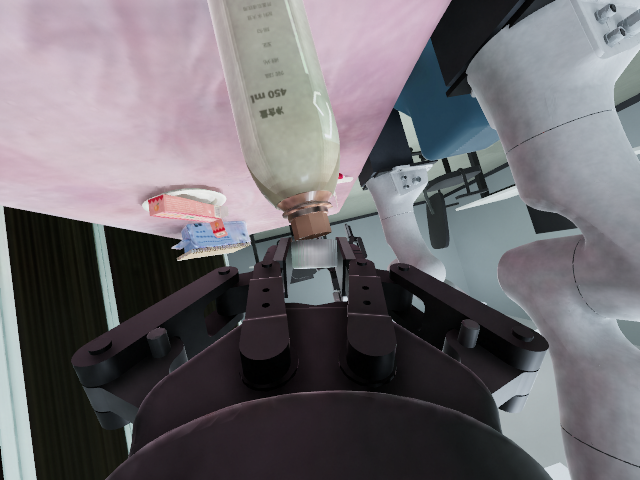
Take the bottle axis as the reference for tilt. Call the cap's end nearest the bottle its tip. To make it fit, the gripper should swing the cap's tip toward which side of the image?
Left
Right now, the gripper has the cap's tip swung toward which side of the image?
Right
